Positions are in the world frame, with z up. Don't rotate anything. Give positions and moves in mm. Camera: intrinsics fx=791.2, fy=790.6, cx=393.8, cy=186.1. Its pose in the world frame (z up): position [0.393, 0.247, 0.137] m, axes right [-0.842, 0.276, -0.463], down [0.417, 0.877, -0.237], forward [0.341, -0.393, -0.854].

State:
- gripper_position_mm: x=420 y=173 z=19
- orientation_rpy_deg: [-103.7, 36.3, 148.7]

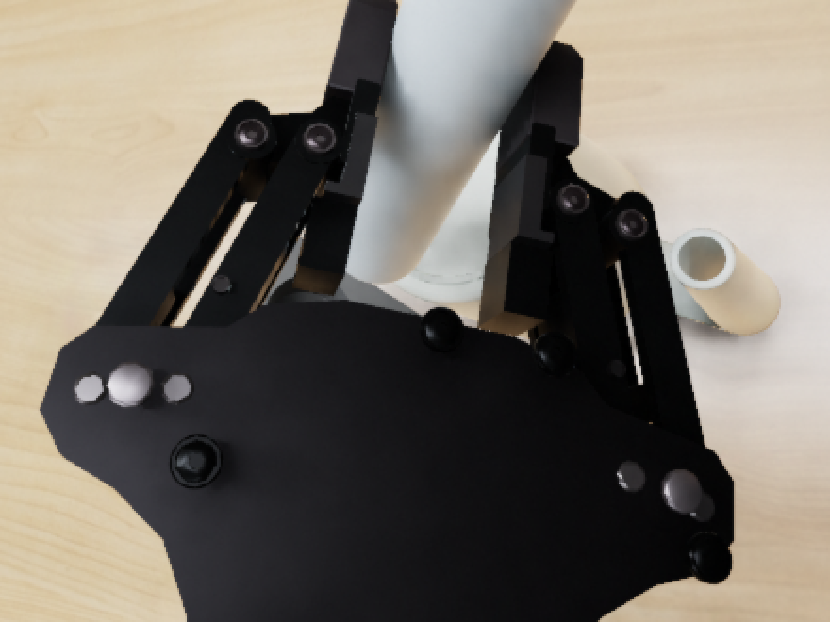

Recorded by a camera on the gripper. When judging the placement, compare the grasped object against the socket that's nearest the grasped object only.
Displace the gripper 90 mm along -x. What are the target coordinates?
x=330 y=173 z=19
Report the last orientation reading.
[-103.7, 36.3, 148.7]
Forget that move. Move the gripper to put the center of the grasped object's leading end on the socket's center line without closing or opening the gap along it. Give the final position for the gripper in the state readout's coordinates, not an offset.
x=425 y=165 z=23
